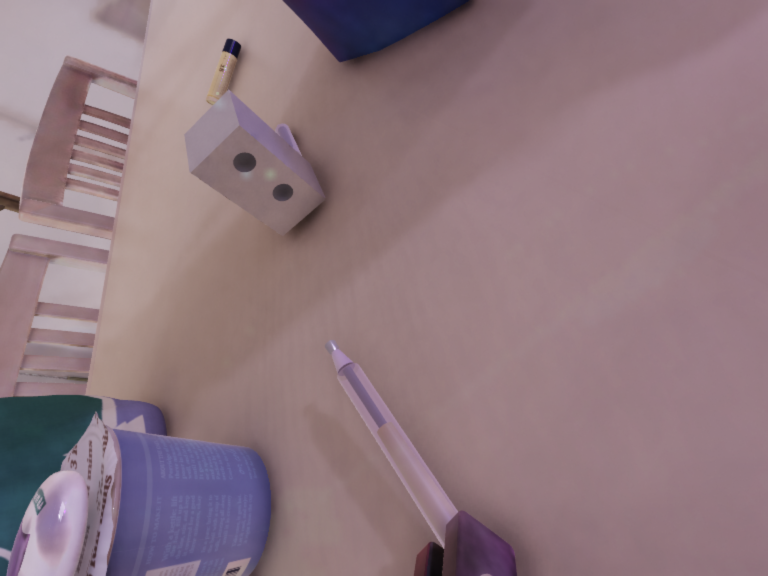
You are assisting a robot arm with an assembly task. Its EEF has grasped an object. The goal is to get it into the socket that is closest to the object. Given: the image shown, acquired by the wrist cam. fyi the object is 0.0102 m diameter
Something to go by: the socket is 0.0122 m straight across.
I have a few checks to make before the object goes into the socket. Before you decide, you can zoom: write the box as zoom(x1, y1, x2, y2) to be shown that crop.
zoom(80, 80, 460, 460)
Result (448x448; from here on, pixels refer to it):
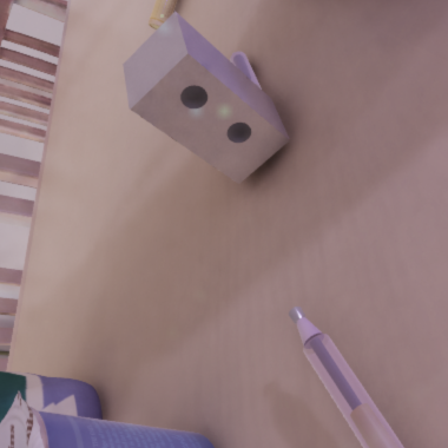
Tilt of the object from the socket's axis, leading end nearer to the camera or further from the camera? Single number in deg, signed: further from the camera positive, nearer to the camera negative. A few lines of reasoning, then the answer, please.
If it were straight, the object would be seen about 55° from end-on
It's seen about 57° from end-on
Its rear end leans 57 - 55 = 2° further from the camera, so its leading end points nearer to the camera
Answer: -2
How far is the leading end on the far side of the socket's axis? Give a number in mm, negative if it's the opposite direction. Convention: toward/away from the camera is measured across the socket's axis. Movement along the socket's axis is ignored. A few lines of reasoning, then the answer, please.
Leading end at (294, 311), socket at (239, 132)
Gap along the axis ≈ 117.6 mm
Pushed straight in, it lands at (231, 127)
Its miss has a component of 7.1 px nearer to the camera
Scale that way ≈ 1.69 px/mm
Offset = 7.1 / 1.69 = 4.2 mm
Answer: -4.2
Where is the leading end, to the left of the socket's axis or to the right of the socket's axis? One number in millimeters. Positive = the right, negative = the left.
-2.7
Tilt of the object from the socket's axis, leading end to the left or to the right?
left
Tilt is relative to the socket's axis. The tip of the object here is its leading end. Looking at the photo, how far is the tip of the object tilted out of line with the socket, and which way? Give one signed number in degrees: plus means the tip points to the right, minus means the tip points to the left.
-12°
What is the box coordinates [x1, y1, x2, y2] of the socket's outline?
[227, 122, 251, 142]
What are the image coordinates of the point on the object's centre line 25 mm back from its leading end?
(329, 364)
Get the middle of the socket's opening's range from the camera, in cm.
28.5 cm
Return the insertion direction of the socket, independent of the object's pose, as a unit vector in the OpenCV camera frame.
[-0.34, -0.70, 0.63]
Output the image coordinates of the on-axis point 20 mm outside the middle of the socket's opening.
(247, 156)
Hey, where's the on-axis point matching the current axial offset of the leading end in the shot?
(304, 314)
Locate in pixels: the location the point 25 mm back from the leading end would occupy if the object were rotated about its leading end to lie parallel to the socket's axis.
(315, 369)
